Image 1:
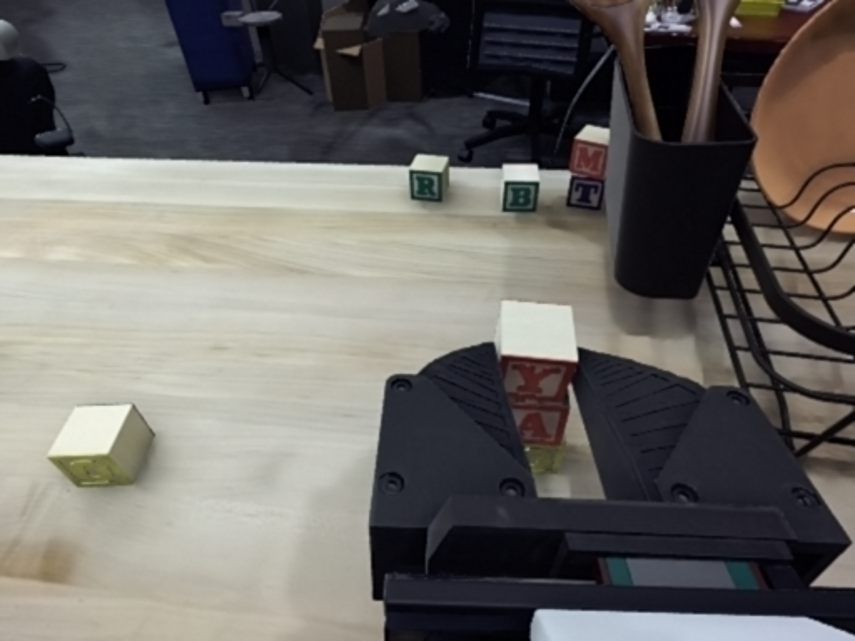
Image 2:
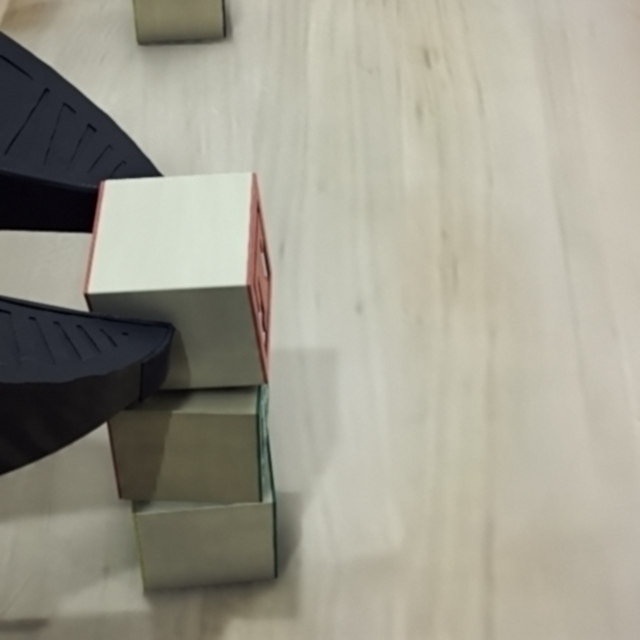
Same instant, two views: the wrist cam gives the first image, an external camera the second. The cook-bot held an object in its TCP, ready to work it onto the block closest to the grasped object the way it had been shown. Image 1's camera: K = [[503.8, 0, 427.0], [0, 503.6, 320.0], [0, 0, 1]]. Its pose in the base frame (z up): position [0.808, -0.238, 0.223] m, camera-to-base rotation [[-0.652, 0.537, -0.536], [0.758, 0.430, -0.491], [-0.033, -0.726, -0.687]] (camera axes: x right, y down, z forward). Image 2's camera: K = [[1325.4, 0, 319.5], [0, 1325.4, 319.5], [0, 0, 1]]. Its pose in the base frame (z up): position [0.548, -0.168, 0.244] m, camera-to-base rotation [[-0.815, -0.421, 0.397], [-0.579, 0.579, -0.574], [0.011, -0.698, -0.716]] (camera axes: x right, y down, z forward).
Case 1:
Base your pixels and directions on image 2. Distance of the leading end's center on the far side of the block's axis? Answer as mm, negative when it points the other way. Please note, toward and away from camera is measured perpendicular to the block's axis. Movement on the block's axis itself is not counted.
+4
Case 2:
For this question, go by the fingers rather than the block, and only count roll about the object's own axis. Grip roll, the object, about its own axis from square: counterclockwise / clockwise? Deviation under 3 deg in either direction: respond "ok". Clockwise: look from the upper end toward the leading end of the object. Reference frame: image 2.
Clockwise
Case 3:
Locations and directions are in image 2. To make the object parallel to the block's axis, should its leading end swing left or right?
Left
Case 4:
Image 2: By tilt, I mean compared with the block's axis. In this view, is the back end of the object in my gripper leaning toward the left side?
Yes
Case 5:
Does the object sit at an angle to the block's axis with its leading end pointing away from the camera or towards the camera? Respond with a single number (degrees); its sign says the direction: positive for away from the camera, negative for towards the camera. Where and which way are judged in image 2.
+3
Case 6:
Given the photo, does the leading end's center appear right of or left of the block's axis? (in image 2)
Right
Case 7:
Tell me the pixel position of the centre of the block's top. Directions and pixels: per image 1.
[534, 378]
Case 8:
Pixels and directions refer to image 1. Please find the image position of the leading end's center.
[525, 371]
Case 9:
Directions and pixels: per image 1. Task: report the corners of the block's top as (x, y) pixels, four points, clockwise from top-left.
[501, 351], [565, 355], [571, 408], [500, 403]
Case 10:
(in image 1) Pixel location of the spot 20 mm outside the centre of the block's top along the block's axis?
[539, 347]
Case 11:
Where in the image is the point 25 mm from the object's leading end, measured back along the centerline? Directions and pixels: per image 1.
[536, 335]
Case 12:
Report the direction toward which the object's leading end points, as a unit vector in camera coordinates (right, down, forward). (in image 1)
[-0.02, 0.66, 0.75]
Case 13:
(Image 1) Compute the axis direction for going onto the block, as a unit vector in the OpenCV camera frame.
[0.03, 0.73, 0.69]
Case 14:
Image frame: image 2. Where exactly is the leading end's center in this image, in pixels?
[196, 331]
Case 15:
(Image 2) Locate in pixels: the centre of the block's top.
[188, 356]
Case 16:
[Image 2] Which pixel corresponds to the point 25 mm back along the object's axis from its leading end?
[176, 245]
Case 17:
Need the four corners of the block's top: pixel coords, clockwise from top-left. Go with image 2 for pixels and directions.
[122, 302], [268, 305], [260, 414], [103, 410]
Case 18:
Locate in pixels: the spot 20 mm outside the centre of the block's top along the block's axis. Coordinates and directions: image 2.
[182, 284]
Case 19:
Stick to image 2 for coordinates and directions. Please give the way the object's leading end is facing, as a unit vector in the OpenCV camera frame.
[0.08, 0.65, 0.76]
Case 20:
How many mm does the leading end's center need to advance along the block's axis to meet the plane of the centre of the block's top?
3 mm
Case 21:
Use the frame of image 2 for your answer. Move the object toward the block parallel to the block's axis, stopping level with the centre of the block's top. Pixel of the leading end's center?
[197, 341]
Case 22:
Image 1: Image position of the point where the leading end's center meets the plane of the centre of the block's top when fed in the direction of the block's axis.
[524, 375]
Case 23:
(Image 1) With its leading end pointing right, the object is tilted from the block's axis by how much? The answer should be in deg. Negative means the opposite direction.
-5
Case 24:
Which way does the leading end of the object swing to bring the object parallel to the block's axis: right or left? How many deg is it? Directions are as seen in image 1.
Right, 5 deg
